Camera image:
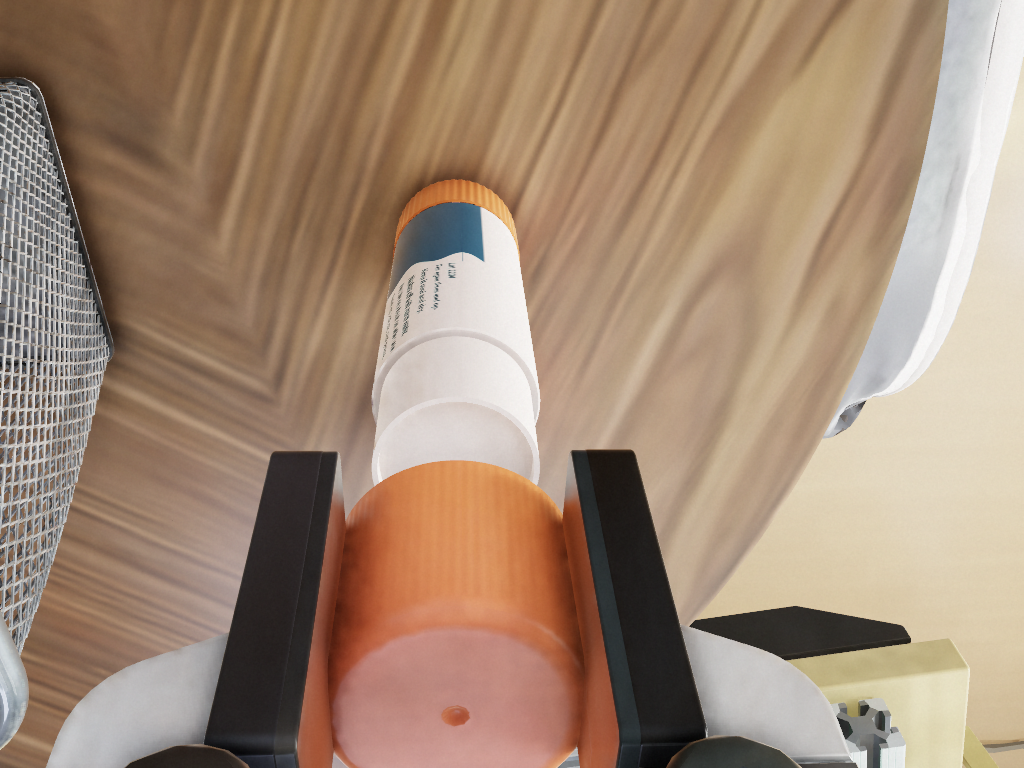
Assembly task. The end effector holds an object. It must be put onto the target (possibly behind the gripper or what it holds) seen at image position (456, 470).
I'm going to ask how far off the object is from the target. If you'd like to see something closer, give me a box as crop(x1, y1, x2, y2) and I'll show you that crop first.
crop(200, 248, 720, 768)
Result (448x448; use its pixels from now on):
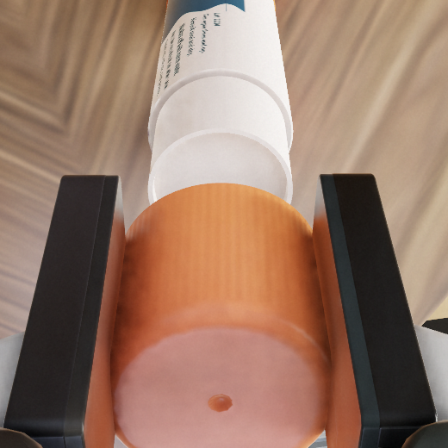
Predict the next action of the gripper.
Move the object 4 mm away from the viewer. Then guide it straight on.
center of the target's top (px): (220, 191)
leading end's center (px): (220, 265)
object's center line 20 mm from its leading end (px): (220, 374)
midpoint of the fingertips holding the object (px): (219, 234)
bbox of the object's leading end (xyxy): [119, 181, 320, 339]
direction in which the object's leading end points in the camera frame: [-0.05, -0.49, 0.87]
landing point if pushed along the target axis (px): (220, 172)
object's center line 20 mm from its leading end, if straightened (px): (219, 373)
